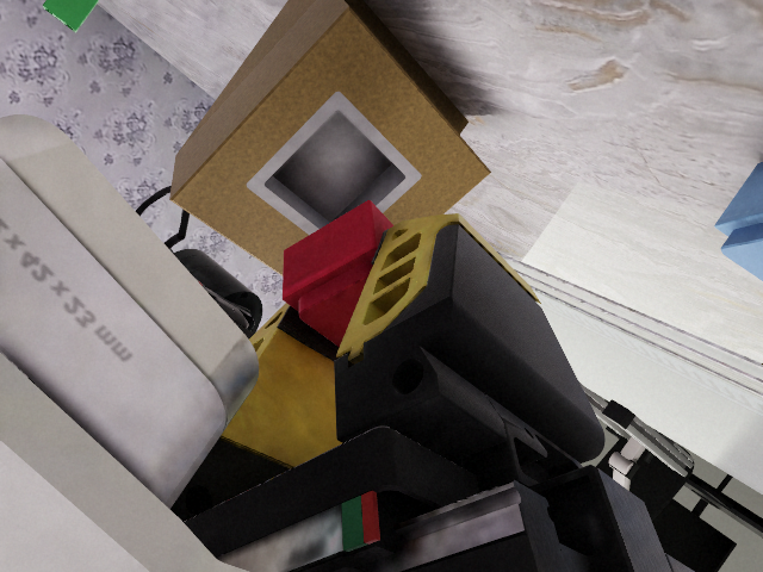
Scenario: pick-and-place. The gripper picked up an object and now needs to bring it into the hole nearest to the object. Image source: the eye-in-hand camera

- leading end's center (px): (356,255)
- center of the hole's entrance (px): (337,180)
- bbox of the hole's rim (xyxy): [262, 108, 406, 242]
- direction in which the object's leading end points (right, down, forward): [-0.10, -0.75, 0.66]
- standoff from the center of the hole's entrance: 3.47 cm
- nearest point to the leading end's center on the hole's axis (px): (356,233)
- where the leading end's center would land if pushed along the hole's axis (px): (337,201)
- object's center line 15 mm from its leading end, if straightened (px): (366,284)

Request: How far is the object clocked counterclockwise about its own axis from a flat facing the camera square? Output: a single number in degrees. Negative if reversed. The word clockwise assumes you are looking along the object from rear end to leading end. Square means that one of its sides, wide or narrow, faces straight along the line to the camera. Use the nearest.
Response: 32

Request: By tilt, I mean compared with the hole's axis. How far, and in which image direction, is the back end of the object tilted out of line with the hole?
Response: 10° to the left

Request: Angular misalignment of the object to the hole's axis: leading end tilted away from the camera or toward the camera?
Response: toward

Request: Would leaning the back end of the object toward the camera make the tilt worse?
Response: No

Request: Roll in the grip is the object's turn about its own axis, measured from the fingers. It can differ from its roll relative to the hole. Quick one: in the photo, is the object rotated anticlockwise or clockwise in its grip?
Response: It's rotated clockwise in its grip.

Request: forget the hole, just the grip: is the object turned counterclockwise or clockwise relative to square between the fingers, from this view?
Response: clockwise

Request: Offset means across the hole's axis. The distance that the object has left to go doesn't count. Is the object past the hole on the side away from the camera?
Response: Yes

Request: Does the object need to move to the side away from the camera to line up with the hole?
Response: No

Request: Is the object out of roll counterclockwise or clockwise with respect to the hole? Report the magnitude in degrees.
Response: clockwise, 6 deg

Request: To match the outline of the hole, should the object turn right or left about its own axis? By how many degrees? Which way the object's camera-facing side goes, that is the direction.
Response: left, 6 deg
